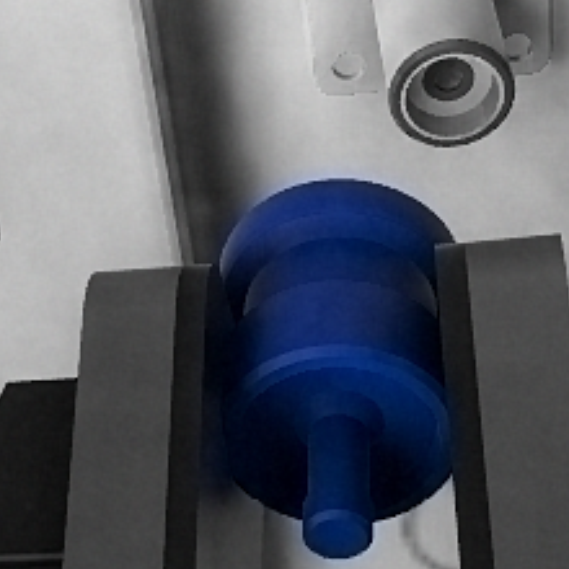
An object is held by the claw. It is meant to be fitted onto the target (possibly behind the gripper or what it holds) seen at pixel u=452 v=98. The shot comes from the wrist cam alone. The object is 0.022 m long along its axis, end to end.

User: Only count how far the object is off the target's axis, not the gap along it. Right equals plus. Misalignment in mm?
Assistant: -8.7 mm
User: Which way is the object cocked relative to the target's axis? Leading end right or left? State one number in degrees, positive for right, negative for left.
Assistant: 4.5
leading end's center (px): (340, 272)
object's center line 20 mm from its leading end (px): (338, 509)
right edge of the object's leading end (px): (462, 258)
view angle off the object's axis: 38.3°
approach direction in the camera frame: [-0.01, -0.63, 0.78]
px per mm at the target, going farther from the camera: 12.5
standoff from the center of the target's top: 17.0 mm
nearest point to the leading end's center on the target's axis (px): (485, 254)
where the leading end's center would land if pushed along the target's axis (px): (322, 115)
